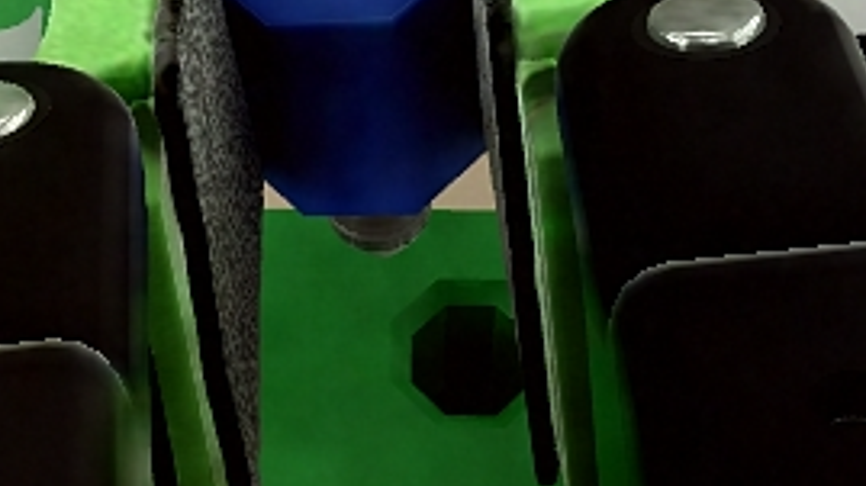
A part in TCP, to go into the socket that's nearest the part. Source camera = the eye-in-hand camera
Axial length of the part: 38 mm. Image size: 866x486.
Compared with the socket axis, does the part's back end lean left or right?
left
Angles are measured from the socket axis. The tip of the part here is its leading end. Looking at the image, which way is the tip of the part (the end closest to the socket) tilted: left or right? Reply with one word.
right
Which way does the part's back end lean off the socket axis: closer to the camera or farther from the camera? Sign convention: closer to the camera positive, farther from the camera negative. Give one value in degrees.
-1
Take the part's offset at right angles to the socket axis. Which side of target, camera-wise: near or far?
Near.
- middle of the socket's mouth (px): [471, 351]
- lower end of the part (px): [383, 233]
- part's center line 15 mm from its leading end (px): [366, 119]
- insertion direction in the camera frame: [0.02, 0.46, 0.89]
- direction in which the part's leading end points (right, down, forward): [0.08, 0.47, 0.88]
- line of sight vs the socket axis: 24 degrees
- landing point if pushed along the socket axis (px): [387, 359]
